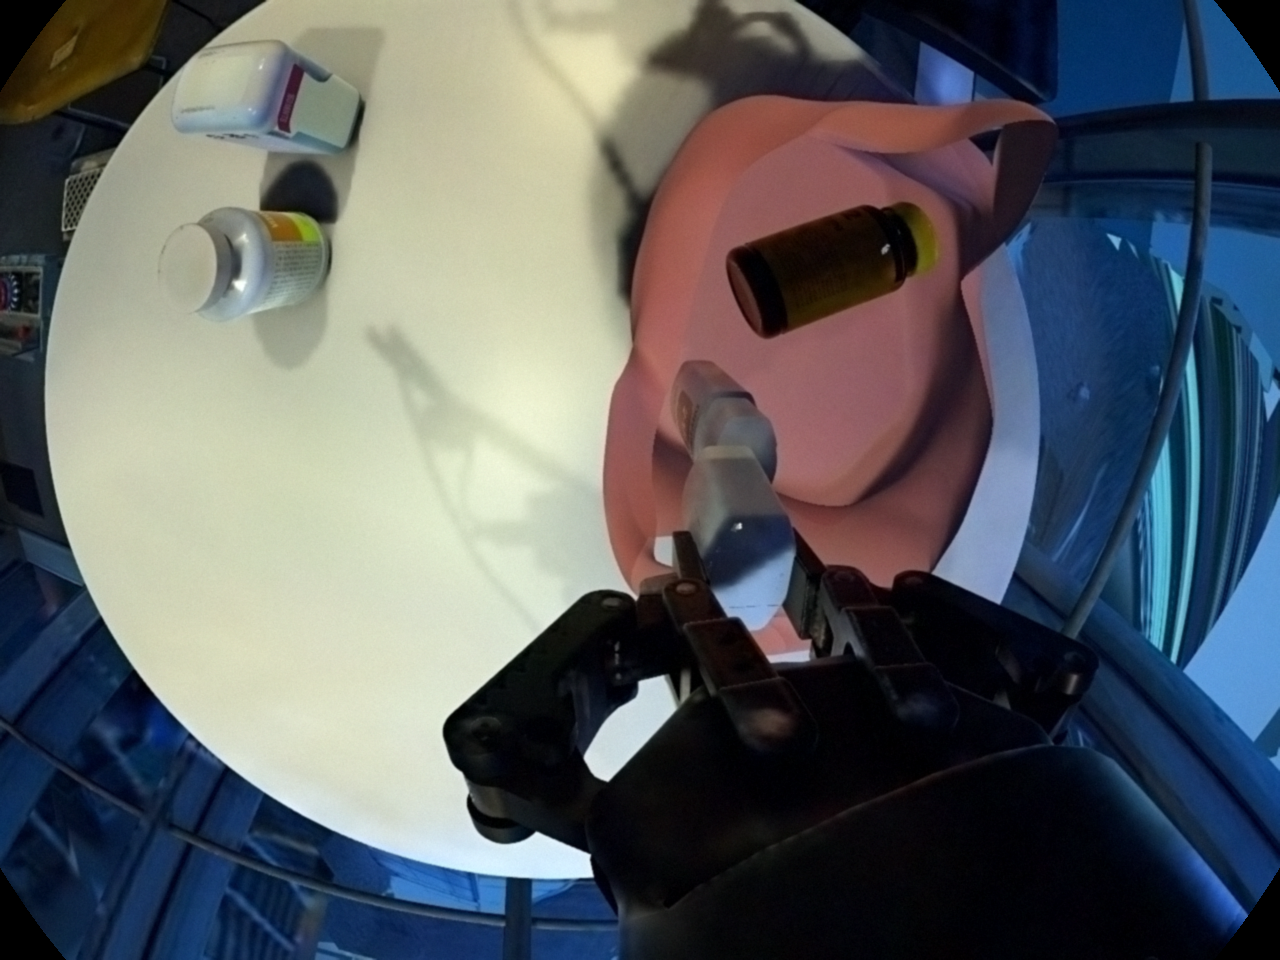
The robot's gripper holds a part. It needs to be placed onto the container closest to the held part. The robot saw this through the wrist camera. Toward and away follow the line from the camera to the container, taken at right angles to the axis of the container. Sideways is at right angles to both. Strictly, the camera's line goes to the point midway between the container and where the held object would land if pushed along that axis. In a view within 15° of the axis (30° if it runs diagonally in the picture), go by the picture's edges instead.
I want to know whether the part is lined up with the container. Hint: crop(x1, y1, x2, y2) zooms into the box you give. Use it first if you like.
crop(560, 340, 840, 620)
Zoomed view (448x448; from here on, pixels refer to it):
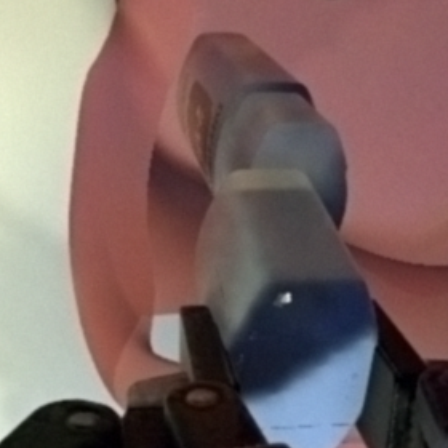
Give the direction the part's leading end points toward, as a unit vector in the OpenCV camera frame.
[-0.04, -0.49, 0.87]
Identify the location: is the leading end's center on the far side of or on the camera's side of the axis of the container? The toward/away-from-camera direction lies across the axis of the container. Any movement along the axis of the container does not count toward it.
far side
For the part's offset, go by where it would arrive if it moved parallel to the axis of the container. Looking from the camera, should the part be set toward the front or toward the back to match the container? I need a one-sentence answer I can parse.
It should be set toward the front.
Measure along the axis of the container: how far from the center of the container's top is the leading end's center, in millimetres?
9 mm
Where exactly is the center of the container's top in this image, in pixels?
(296, 204)
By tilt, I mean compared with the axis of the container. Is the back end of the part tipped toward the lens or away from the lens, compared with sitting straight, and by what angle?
Away from the lens, 3°
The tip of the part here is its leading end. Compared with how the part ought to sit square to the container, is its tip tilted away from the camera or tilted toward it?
Toward it
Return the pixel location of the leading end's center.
(258, 258)
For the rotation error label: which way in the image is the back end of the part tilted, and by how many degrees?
Left, 5°
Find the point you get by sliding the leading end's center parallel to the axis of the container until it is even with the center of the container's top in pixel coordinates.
(250, 242)
